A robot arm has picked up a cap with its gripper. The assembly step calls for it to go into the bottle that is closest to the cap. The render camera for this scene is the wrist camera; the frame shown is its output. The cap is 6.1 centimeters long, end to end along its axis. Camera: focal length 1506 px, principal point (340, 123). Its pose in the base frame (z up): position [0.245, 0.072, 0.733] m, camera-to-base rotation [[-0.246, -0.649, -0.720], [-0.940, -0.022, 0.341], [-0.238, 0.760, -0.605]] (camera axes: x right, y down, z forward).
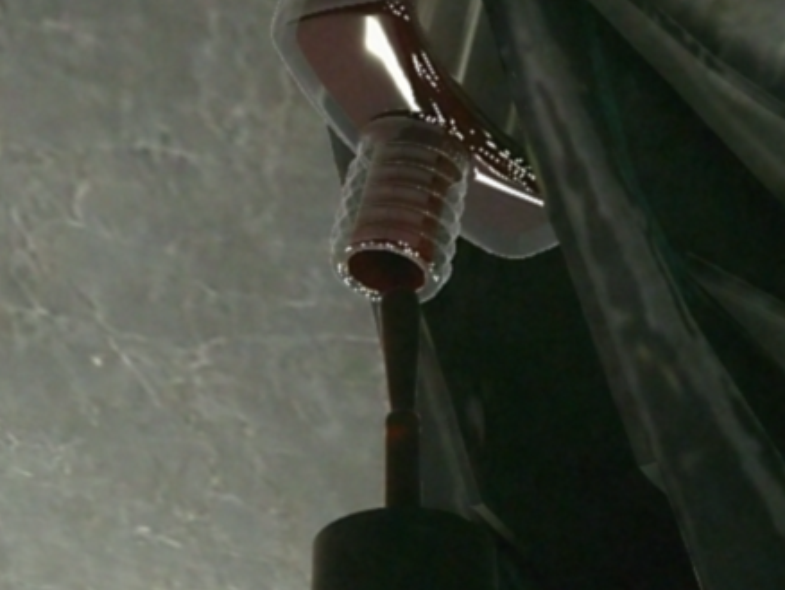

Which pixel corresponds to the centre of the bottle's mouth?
(385, 272)
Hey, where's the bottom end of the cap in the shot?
(400, 293)
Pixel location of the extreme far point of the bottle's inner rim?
(380, 292)
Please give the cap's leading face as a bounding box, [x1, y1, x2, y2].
[379, 282, 420, 305]
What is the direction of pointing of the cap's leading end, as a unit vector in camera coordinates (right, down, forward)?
[0.02, -0.76, 0.65]
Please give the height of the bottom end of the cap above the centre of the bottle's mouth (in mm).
2 mm
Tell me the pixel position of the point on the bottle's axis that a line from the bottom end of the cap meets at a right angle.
(380, 291)
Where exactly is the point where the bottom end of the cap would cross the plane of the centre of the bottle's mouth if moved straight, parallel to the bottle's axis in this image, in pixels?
(405, 274)
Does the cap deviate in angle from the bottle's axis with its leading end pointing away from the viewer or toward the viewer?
Away
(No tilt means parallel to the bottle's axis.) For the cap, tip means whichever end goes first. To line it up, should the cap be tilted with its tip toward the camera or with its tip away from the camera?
Tilt it 3° with its tip toward the camera.
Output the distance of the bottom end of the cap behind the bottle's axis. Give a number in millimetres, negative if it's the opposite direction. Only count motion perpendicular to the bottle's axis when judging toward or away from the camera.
-1
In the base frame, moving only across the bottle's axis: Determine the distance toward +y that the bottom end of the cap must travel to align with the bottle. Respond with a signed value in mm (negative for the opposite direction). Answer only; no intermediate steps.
2
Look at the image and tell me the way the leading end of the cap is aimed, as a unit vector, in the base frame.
[0.02, 0.22, -0.98]
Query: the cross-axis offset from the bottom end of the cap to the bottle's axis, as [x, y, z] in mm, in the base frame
[0.1, 1.9, 0.0]
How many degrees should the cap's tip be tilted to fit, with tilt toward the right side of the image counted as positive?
12°
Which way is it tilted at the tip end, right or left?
left
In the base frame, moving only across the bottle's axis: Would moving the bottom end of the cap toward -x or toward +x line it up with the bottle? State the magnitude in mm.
0 mm
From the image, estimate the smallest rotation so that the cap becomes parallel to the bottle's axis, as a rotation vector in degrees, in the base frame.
[-13, 1, 0]
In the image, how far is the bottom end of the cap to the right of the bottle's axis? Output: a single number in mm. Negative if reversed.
2
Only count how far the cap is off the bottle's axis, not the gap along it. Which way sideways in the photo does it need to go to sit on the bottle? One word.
left
